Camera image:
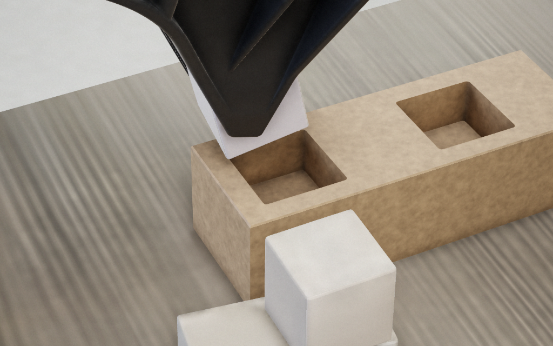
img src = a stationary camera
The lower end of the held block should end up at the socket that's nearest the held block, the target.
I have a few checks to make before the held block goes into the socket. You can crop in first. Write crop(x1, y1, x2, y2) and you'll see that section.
crop(50, 0, 360, 310)
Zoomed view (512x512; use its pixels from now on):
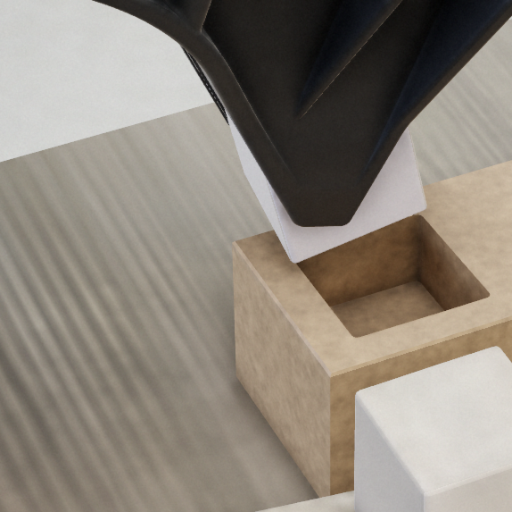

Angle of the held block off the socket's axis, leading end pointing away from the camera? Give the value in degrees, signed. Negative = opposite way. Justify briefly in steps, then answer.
Leading end at x=334, y=189
10 mm back along its center line: x=325, y=156
If it were straight, that would be at x=334, y=149
The difference has a component of 5.6 px nearer to the camera
At about 2.98 px/mm, that's 5.6 / 2.98 = 1.9 mm
Its upper end leans asin(1.9 / 10) = 11° that way, so its leading end points further from the camera
=> 11

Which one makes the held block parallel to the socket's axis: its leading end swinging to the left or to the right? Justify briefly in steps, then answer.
Leading end at x=334, y=189
10 mm back along its center line: x=325, y=156
If it were straight, that would be at x=334, y=149
The difference has a component of 9.1 px to the left
At about 5.04 px/mm, that's 9.1 / 5.04 = 1.8 mm
Its upper end leans asin(1.8 / 10) = 10° that way, so its leading end points to the right
=> Left

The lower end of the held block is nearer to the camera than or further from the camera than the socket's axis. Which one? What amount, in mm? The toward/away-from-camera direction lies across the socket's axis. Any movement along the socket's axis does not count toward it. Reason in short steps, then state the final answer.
Leading end at x=334, y=189, socket at x=388, y=274
Gap along the axis ≈ 8.4 mm
Pushed straight in, it lands at x=334, y=222
Its miss has a component of 50.9 px further from the camera
Scale that way ≈ 3.09 px/mm
Offset = 50.9 / 3.09 = 16.5 mm
=> 16.5 mm further

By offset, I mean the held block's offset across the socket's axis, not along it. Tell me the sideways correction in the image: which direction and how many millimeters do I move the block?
Right, 11.0 mm

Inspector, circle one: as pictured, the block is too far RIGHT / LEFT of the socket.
Left

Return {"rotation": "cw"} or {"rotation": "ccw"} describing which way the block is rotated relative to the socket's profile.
{"rotation": "cw"}

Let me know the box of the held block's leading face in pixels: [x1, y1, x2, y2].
[242, 116, 428, 266]

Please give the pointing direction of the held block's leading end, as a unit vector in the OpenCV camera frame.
[0.17, 0.63, 0.76]
